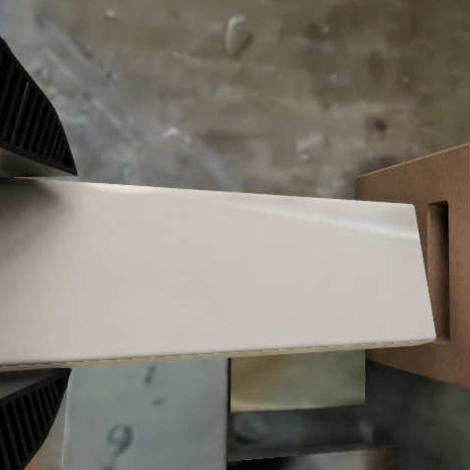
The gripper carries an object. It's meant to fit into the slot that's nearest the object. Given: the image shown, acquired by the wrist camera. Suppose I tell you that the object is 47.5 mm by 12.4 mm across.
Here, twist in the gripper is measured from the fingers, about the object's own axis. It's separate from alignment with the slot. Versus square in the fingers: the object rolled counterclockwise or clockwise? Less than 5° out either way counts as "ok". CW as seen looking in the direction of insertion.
counterclockwise
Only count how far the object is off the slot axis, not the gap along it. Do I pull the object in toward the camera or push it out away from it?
Push it out away from the camera, 1.7 mm.
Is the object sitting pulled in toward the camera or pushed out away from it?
Pulled in toward the camera, 1.7 mm.
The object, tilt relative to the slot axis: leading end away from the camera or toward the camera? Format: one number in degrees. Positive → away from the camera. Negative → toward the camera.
11
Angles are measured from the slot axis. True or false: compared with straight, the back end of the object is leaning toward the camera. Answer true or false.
true
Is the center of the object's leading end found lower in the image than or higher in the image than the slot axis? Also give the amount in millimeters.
lower, 0.6 mm
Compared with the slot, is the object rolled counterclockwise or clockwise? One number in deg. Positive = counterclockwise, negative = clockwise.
14
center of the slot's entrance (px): [438, 272]
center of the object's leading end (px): [414, 274]
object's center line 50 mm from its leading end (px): [286, 274]
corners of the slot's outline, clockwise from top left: [427, 203], [448, 199], [450, 345], [428, 341]
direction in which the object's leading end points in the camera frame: [0.86, 0.03, 0.51]
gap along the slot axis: 10.5 mm
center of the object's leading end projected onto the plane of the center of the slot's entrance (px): [440, 274]
